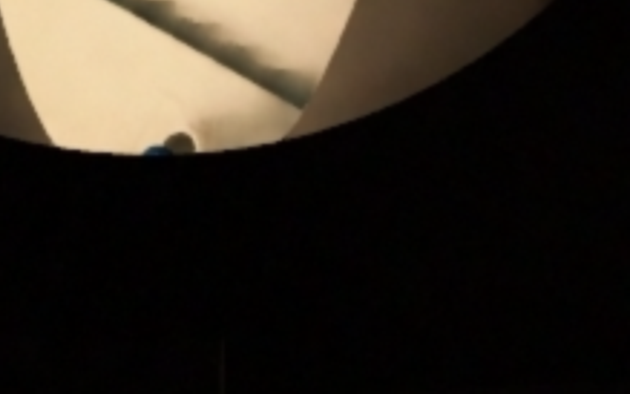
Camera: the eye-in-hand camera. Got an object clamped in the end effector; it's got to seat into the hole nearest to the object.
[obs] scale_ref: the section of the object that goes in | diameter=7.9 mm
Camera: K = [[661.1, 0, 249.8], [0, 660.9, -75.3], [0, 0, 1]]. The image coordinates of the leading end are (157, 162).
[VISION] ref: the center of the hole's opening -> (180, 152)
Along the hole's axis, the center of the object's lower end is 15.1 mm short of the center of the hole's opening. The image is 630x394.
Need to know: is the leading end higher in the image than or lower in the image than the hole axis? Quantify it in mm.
Lower, 0.9 mm
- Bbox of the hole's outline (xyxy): [161, 132, 199, 172]
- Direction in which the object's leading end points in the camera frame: [-0.16, 0.01, 0.99]
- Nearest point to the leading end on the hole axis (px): (183, 157)
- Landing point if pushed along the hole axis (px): (156, 157)
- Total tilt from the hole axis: 14°
